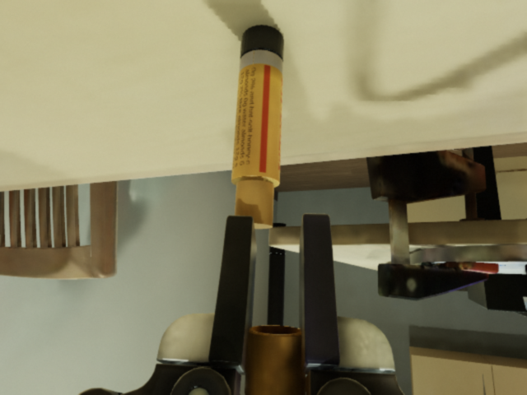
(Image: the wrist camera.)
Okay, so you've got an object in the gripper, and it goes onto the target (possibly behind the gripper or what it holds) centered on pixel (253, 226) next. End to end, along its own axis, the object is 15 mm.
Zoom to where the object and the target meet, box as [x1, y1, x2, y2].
[140, 135, 400, 395]
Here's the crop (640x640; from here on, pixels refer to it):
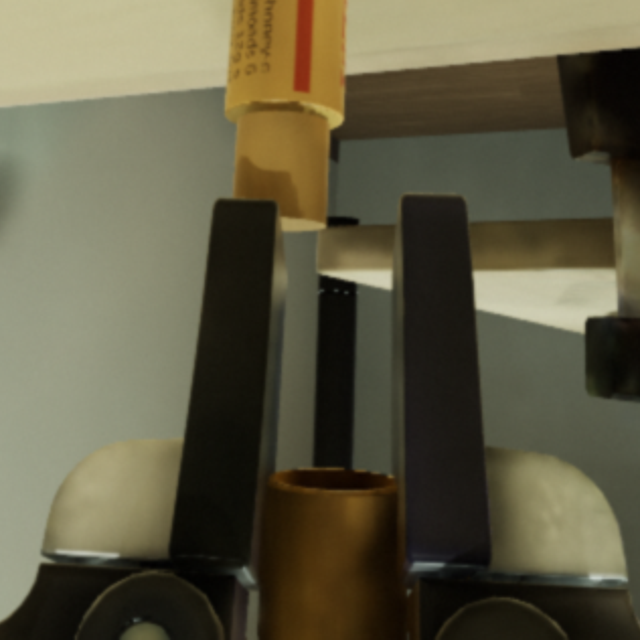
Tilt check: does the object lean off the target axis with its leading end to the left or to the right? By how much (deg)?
Left, 1°
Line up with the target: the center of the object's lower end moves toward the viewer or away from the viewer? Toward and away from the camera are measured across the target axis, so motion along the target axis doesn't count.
Away
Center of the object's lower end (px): (334, 478)
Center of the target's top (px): (278, 224)
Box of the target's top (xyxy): [231, 217, 326, 231]
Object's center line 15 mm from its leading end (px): (331, 635)
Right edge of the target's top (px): (326, 226)
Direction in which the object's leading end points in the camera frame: [0.03, -0.97, 0.23]
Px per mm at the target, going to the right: 8.2
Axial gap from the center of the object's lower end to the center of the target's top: 27.8 mm
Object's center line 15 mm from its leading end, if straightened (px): (330, 635)
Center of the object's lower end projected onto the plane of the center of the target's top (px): (342, 220)
